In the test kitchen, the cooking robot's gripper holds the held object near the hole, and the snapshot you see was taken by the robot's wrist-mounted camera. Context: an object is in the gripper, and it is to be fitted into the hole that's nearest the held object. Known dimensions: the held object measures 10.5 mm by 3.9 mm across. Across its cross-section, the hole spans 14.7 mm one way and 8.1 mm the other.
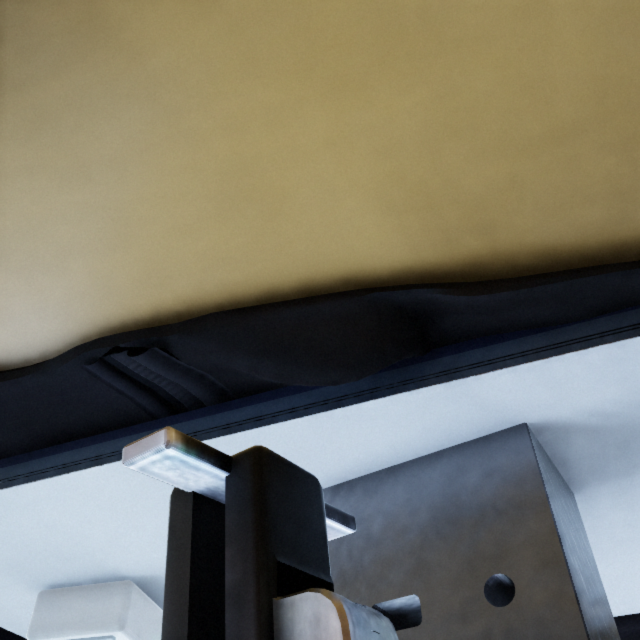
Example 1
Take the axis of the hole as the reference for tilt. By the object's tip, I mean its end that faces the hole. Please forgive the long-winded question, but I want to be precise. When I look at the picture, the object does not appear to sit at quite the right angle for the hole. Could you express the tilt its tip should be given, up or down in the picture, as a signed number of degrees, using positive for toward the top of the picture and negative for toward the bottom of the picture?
-7°
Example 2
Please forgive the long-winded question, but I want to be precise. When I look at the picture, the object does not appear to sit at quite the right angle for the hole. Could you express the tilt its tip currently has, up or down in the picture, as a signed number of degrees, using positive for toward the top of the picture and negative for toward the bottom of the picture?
+7°
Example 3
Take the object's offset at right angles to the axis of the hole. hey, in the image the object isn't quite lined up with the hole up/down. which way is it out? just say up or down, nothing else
up
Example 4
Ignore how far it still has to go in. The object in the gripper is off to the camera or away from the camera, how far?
To the camera, 4 mm.
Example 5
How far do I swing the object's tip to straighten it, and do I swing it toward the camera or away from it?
4°, toward the camera
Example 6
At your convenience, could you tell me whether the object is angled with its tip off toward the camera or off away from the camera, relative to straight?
Away
